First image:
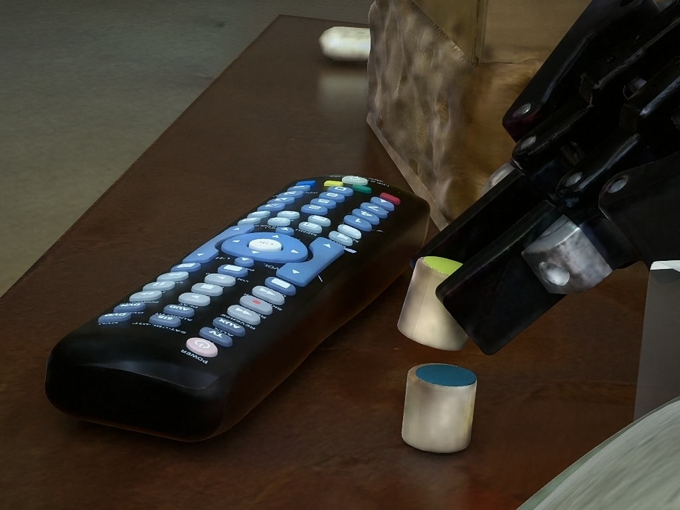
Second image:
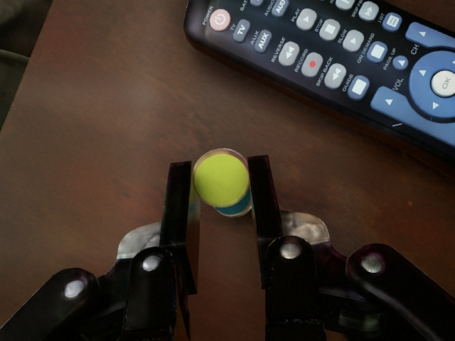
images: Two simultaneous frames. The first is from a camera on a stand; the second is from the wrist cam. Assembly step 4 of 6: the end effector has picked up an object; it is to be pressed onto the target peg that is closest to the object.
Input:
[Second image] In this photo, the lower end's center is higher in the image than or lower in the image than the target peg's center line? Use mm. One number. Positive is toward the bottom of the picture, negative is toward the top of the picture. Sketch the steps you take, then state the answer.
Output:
Lower end at (223,174), target peg at (231,190)
Gap along the axis ≈ 10.7 mm
Pushed straight on, it lands at (225,178)
Its miss has a component of 12.6 px toward the top of the picture
Scale that way ≈ 2.66 px/mm
Offset = 12.6 / 2.66 = 4.7 mm
Final answer: -4.7

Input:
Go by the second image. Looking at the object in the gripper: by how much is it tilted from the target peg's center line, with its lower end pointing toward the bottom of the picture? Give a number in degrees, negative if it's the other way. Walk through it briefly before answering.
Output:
Lower end at (223,174)
10 mm back along its center line: (222,176)
If it were straight, that would be at (222,170)
The difference has a component of 5.9 px toward the bottom of the picture
At about 2.99 px/mm, that's 5.9 / 2.99 = 2.0 mm
Its rear end leans asin(2.0 / 10) = 12° that way, so its lower end points toward the top of the picture
Final answer: -12

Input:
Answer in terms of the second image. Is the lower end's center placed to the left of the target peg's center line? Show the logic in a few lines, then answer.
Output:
Lower end at (223,174), target peg at (231,190)
Gap along the axis ≈ 10.7 mm
Pushed straight on, it lands at (225,178)
Its miss has a component of 6.4 px left
Scale that way ≈ 2.68 px/mm
Offset = 6.4 / 2.68 = 2.4 mm
Final answer: yes
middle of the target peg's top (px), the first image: (442,373)
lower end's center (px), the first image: (430,337)
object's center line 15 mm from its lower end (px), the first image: (447,283)
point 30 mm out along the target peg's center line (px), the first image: (454,264)
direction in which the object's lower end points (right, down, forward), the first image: [-0.28, 0.93, 0.25]
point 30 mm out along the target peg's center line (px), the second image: (228,181)
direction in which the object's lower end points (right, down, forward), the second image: [0.04, -0.05, 1.00]
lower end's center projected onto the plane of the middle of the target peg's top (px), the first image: (426,376)

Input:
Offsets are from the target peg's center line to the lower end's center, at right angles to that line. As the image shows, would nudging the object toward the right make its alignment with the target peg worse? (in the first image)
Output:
No
